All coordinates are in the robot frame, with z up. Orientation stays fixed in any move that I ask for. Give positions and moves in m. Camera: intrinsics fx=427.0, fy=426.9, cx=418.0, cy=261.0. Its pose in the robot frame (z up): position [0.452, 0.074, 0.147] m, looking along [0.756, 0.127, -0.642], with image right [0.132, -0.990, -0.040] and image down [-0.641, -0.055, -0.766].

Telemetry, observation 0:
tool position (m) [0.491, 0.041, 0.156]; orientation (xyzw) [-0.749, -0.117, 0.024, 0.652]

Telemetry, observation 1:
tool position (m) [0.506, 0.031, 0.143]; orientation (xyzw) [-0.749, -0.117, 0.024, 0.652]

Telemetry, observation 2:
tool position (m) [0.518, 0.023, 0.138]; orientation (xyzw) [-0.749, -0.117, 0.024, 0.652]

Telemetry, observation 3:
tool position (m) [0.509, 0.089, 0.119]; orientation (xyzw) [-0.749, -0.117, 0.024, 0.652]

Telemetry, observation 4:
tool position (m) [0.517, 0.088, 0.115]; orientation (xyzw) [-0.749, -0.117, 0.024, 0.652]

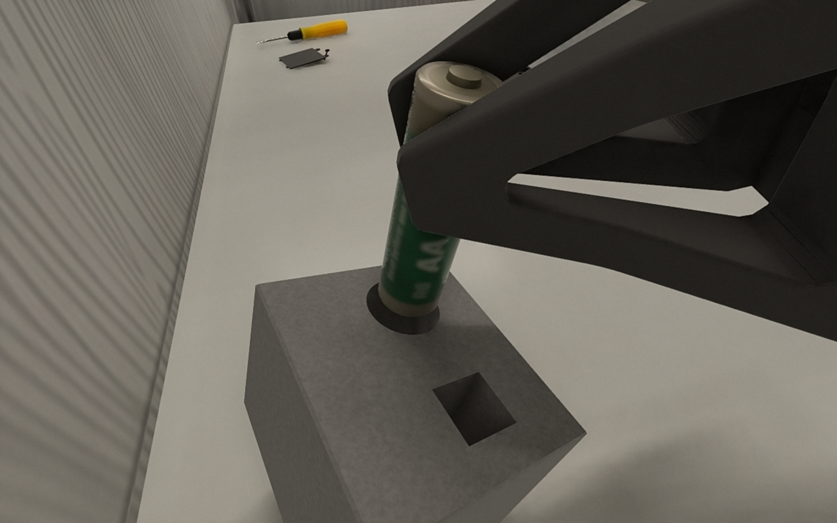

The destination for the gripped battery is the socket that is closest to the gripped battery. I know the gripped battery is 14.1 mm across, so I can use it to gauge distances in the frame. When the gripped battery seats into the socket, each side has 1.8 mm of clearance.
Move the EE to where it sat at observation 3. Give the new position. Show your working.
Now at [0.517, 0.088, 0.115]
Move by [-0.008, 0.001, 0.004]
x: 0.517 - 0.008 = 0.509
y: 0.088 + 0.001 = 0.089
z: 0.115 + 0.004 = 0.119
Answer: [0.509, 0.089, 0.119]

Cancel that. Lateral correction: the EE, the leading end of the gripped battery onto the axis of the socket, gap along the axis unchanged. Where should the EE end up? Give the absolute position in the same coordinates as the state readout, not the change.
[0.517, 0.088, 0.115]
